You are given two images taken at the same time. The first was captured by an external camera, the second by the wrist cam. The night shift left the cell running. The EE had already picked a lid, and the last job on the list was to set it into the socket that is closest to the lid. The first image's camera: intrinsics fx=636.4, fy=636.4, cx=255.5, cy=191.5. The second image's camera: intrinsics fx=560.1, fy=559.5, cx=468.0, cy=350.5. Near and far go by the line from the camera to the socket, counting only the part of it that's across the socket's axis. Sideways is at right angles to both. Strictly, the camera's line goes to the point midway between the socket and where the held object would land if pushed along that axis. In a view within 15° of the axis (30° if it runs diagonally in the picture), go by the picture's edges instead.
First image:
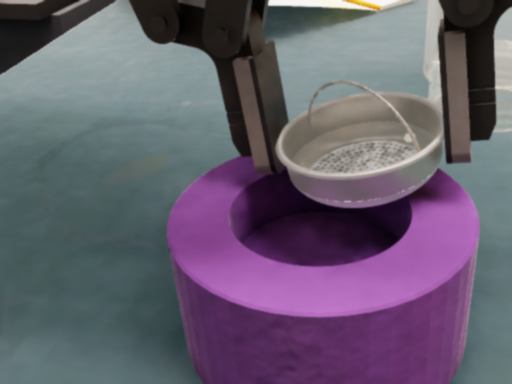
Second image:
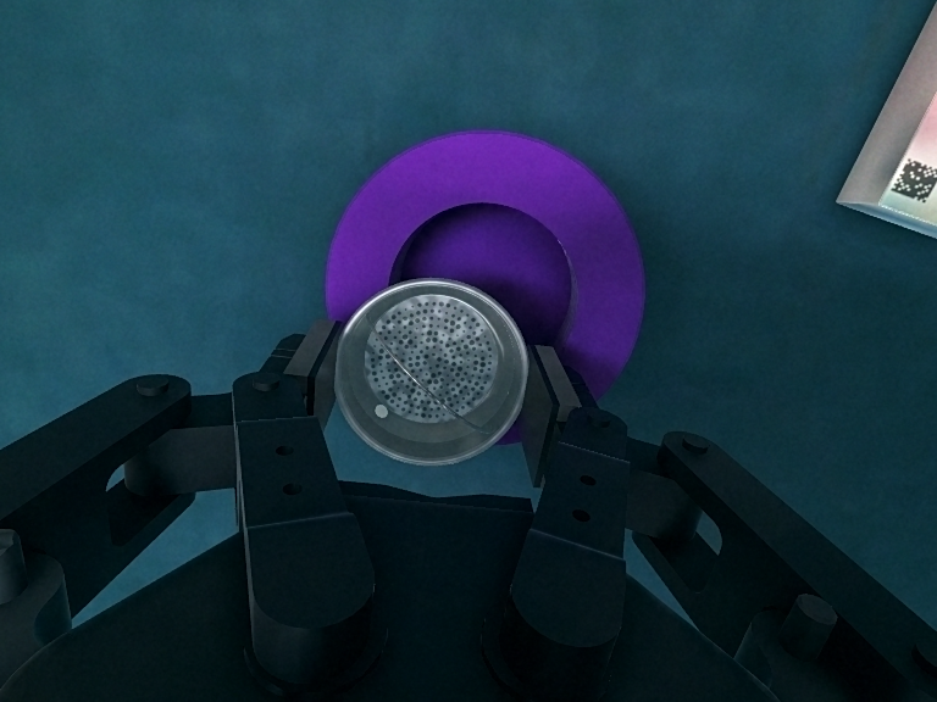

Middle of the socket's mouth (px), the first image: (318, 209)
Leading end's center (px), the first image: (365, 172)
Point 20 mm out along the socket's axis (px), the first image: (316, 149)
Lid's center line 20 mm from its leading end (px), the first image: (356, 115)
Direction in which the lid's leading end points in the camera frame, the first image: [0.23, 0.83, 0.52]
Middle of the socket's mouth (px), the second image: (481, 301)
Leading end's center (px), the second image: (431, 360)
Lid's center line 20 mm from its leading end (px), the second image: (432, 382)
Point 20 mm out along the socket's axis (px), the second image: (477, 316)
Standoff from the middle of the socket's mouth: 2.9 mm
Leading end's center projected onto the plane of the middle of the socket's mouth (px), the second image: (433, 357)
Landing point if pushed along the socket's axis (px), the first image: (365, 180)
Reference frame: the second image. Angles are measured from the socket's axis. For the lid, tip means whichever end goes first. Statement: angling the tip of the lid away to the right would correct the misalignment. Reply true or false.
true
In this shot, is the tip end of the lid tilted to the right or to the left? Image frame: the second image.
It's tilted to the left.
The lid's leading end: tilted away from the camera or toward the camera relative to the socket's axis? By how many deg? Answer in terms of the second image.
5° away
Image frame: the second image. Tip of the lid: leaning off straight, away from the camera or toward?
Away
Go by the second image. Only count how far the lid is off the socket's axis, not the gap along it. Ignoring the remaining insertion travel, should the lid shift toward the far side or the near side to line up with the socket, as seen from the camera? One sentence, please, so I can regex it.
It should shift toward the near side.
